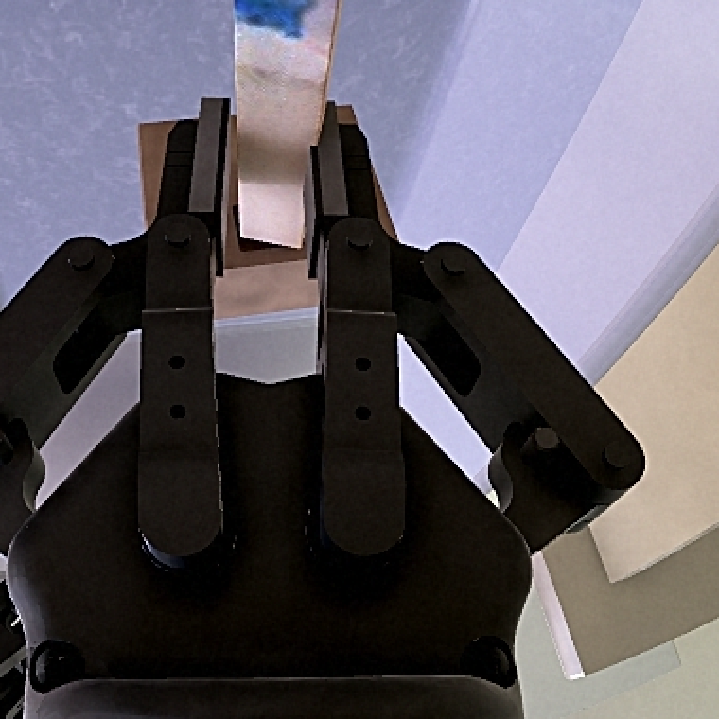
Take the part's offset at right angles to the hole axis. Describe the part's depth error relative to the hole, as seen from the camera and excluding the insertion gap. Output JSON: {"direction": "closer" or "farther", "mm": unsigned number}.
{"direction": "closer", "mm": 3}

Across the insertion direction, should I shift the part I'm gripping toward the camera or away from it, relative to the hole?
I should shift it away from the camera.

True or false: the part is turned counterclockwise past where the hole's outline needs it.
False

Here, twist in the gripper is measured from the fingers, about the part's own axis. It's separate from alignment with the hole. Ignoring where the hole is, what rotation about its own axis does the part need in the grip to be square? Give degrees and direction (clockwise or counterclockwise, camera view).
11.4° counterclockwise

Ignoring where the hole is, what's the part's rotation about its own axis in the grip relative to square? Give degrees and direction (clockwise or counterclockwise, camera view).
11.4° clockwise

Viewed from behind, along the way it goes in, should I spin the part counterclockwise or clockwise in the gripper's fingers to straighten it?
counterclockwise

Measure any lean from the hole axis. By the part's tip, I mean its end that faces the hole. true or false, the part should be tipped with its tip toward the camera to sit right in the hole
true

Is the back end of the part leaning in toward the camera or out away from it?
toward

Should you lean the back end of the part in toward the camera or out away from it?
away
